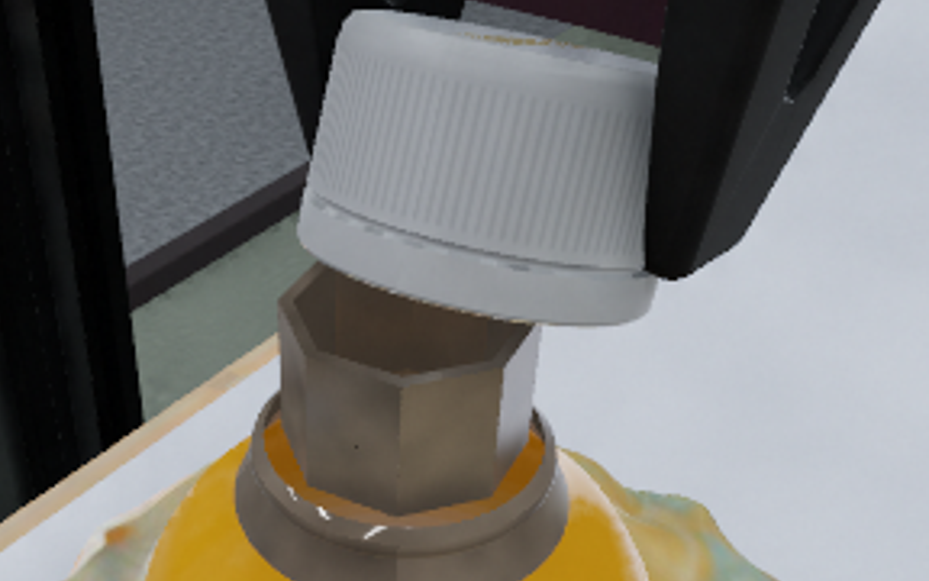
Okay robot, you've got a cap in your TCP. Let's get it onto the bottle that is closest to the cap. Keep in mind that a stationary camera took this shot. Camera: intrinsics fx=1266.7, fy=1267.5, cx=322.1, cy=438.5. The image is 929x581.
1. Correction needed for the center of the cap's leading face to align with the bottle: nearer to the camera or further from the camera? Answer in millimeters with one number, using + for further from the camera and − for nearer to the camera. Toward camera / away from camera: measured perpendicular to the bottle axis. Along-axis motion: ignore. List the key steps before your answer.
Lower end at [471, 268], bottle at [409, 306]
Gap along the axis ≈ 9.8 mm
Pushed straight on, it lands at [464, 359]
Its miss has a component of 50.4 px nearer to the camera
Scale that way ≈ 6.02 px/mm
Offset = 50.4 / 6.02 = 8.4 mm
Answer: 8.4
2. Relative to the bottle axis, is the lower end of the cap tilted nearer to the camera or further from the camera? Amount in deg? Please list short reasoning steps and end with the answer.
If it were straight, the cap would be seen about 58° from end-on
It's seen about 77° from end-on
Its rear end leans 77 - 58 = 19° further from the camera, so its lower end points nearer to the camera
Answer: nearer, 19°
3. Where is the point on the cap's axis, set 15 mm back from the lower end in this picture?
[512, 94]
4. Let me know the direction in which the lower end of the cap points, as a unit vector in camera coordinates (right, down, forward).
[-0.18, 0.91, 0.37]
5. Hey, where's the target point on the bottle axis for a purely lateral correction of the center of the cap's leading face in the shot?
[413, 217]
